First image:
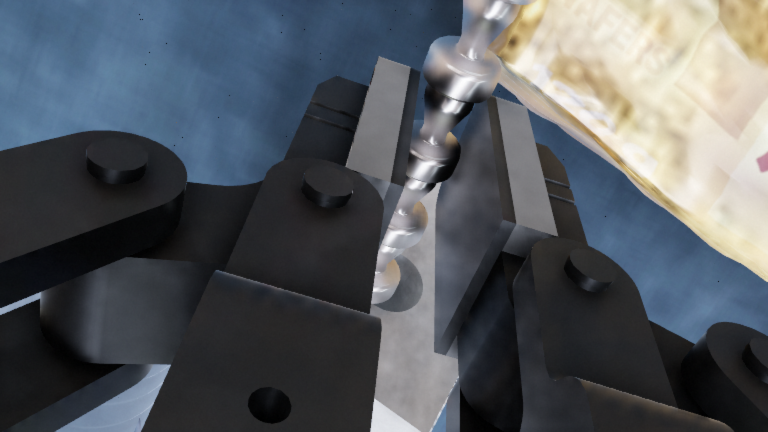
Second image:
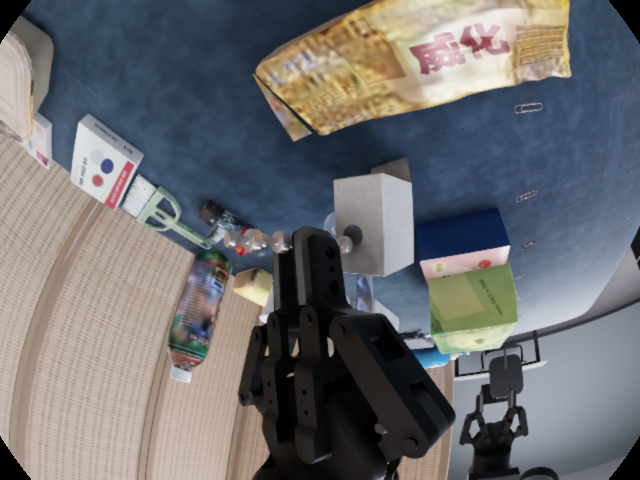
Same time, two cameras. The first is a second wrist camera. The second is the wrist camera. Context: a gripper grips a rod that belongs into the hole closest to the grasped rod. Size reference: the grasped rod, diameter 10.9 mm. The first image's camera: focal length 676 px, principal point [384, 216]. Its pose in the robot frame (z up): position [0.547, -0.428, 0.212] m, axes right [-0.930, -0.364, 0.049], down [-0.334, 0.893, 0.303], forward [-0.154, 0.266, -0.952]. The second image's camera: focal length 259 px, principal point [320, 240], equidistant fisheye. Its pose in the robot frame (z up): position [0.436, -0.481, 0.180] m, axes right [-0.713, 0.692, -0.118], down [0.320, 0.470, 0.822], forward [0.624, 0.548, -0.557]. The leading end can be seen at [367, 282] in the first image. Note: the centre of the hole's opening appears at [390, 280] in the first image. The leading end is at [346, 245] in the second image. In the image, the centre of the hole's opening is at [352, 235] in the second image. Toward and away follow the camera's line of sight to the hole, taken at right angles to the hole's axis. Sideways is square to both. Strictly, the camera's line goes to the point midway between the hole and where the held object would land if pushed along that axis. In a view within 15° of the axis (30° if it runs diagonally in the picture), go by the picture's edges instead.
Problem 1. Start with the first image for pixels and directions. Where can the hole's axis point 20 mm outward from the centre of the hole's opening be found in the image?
[428, 225]

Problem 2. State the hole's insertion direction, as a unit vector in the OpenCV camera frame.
[-0.33, 0.56, 0.76]

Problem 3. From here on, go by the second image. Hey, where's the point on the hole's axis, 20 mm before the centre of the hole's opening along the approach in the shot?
[333, 238]

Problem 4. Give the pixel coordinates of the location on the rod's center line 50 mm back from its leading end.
[279, 242]

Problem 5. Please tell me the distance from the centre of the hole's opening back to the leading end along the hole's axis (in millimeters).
3 mm

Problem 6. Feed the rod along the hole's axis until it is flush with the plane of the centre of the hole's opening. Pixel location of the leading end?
[348, 244]

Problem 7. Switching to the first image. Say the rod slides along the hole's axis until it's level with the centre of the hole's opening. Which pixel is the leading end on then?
[363, 289]

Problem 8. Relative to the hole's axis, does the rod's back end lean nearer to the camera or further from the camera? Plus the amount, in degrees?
Further, 7.0°

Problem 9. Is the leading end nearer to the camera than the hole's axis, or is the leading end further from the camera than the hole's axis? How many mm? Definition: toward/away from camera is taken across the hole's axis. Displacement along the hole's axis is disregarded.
Nearer, 6 mm

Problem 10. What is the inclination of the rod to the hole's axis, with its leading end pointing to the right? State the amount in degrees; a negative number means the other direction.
6.3

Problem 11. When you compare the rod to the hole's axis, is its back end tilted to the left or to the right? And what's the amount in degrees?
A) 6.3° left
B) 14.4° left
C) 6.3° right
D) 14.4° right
A

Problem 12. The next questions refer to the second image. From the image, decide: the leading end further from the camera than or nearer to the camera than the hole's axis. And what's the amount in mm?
Further, 4 mm

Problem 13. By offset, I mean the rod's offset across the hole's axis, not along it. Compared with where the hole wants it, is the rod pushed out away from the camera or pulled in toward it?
Pushed out

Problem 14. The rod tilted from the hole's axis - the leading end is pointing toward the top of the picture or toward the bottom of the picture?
Down
